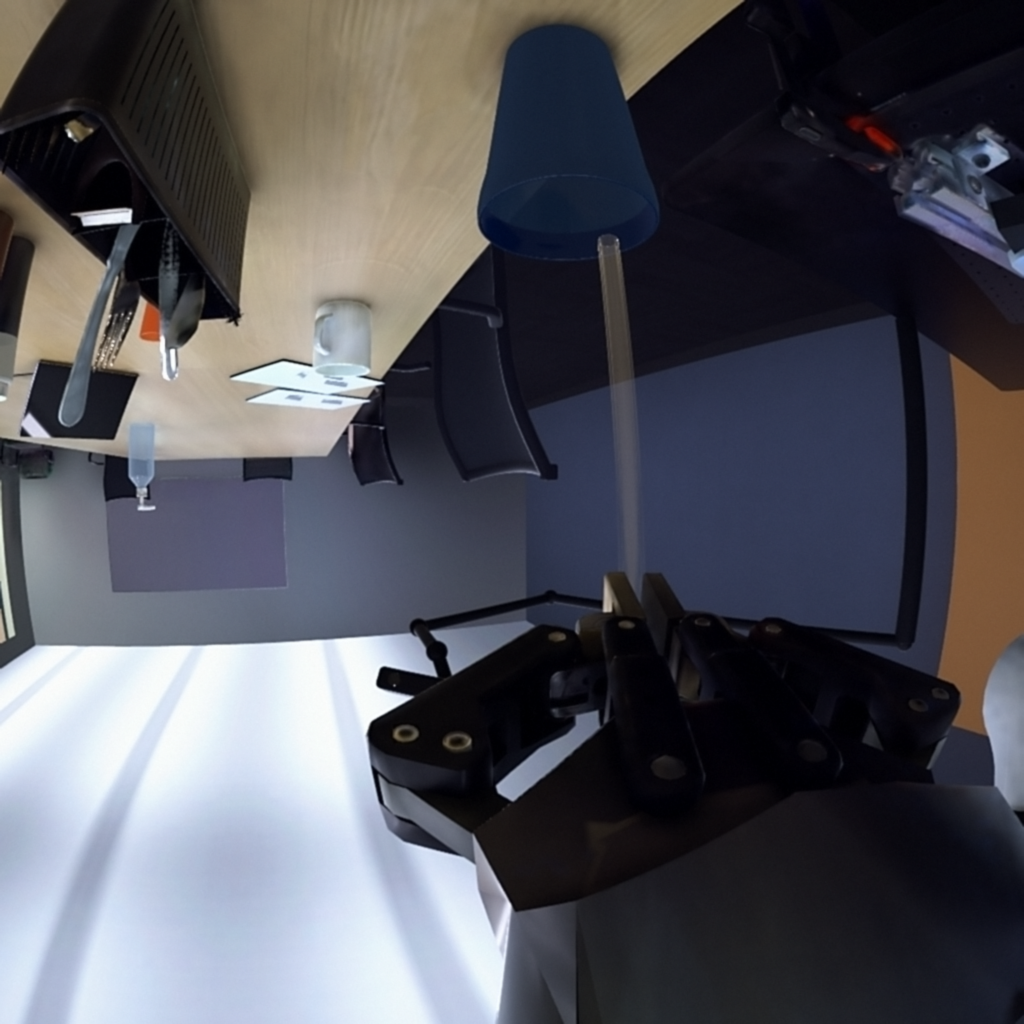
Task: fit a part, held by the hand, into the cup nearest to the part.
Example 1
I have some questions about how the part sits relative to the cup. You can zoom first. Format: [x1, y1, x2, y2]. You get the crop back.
[400, 10, 830, 440]
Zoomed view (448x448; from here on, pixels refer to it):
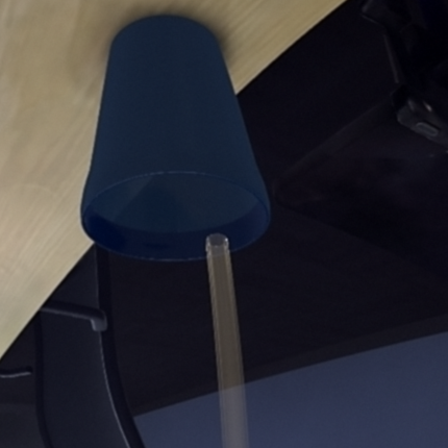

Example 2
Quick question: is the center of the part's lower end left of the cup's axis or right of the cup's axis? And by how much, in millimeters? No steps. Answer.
18 mm right

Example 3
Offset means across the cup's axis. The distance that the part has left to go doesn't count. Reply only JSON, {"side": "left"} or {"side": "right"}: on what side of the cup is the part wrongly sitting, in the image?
{"side": "right"}

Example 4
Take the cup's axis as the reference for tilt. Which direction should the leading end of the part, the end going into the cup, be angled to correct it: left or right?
right

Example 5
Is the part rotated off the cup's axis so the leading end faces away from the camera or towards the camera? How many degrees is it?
17 degrees away

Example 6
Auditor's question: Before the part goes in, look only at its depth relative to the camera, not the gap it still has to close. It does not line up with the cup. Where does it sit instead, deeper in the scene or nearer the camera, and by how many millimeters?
Nearer the camera, 2 mm

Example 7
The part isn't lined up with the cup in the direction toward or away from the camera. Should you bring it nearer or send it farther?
Farther

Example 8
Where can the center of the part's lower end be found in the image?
(216, 240)

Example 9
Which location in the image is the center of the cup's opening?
(175, 223)

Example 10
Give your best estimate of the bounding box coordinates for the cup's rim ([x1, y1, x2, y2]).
[84, 174, 266, 259]

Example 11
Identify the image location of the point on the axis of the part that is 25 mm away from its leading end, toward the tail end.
(221, 282)

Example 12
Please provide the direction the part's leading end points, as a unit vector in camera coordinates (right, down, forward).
[0.02, -0.97, 0.23]

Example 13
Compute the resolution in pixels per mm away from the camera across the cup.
1.0

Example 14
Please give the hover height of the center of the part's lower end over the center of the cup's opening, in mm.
11

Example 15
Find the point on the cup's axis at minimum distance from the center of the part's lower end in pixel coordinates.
(176, 243)

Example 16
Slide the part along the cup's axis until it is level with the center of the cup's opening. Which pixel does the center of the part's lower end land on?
(215, 220)
